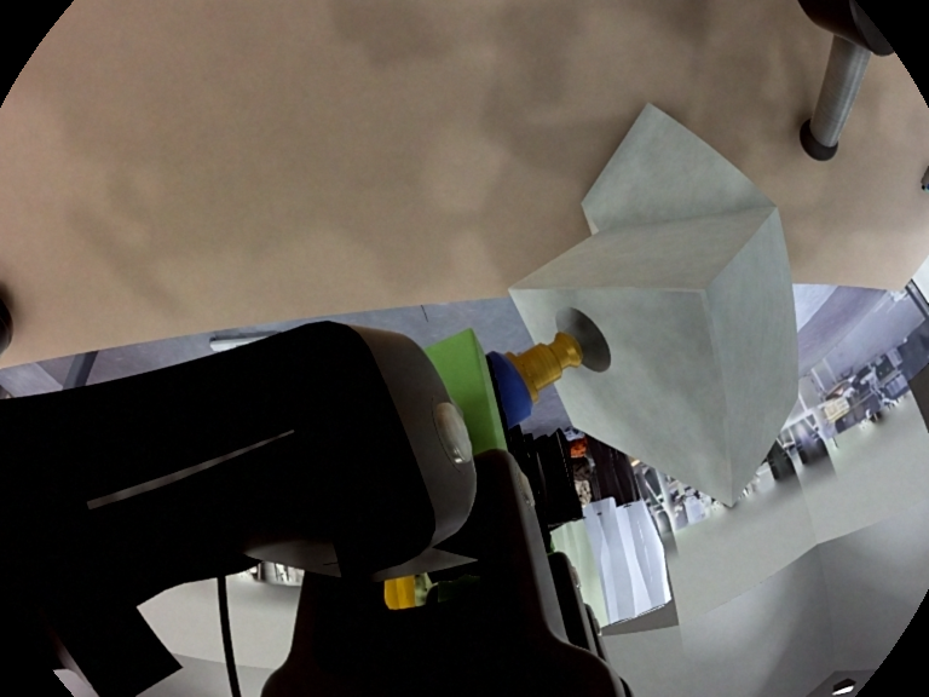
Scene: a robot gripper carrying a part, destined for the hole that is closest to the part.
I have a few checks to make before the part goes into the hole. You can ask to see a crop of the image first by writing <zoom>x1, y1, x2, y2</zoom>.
<zoom>450, 250, 650, 450</zoom>
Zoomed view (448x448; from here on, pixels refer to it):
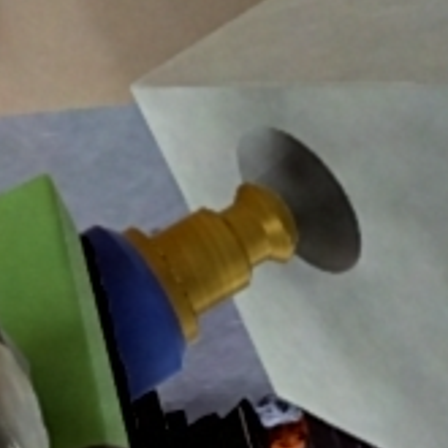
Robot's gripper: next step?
Swing the part's back end 6 degrees toward the bottom of the picture and 6 degrees toward the viewer, pivoting on its leading end. Shift the part 2 mm away from the viewer. Then push it straight in.
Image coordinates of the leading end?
x=278, y=214
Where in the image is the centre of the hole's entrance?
x=296, y=201
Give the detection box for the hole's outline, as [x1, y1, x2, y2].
[237, 125, 361, 273]
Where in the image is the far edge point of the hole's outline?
x=266, y=225
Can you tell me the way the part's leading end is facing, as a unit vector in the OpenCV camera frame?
[0.87, -0.48, 0.11]
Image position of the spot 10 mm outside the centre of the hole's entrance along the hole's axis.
x=233, y=250
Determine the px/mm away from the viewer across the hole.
4.2
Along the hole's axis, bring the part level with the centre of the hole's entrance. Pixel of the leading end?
x=302, y=194
